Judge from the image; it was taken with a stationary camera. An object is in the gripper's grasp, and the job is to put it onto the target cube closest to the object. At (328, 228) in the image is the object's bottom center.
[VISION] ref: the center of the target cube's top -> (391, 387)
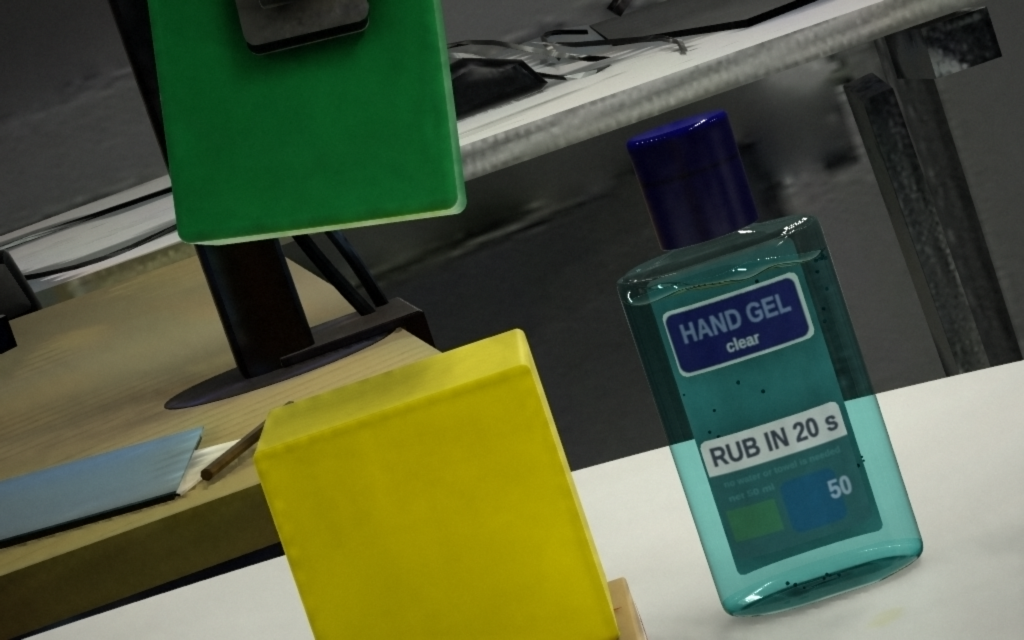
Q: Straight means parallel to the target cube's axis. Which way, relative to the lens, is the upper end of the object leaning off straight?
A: Away from the lens
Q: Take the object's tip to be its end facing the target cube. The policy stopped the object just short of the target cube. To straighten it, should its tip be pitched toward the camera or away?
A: Its tip should be pitched away from the camera.
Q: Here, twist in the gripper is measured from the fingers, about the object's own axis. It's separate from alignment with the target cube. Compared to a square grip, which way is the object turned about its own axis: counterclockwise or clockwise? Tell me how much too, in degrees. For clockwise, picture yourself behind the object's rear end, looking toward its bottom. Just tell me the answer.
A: Counterclockwise, 1°
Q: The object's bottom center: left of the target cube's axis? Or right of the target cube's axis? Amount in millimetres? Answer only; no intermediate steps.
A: Left, 1.4 mm
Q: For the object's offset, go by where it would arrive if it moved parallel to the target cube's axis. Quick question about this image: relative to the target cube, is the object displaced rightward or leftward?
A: It's displaced leftward.
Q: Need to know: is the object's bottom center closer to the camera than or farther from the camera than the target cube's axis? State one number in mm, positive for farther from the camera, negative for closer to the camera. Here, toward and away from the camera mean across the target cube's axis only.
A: +16.9
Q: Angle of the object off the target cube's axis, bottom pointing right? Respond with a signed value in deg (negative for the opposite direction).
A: -11
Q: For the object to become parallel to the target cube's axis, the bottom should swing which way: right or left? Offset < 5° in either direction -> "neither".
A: Right
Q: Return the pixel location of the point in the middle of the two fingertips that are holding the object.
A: (328, 70)
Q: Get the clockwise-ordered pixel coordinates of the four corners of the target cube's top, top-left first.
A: (264, 410), (523, 324), (529, 362), (249, 455)
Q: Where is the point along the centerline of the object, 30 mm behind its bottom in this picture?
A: (307, 63)
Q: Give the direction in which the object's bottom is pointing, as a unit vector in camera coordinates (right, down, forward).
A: [0.13, 0.99, 0.01]
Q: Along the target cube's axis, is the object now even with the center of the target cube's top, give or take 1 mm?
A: No
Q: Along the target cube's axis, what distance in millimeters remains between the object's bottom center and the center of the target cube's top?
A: 28.6 mm
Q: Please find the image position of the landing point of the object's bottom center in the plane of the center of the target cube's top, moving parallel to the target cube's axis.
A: (379, 378)
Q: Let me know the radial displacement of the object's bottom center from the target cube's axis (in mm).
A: 17.0 mm
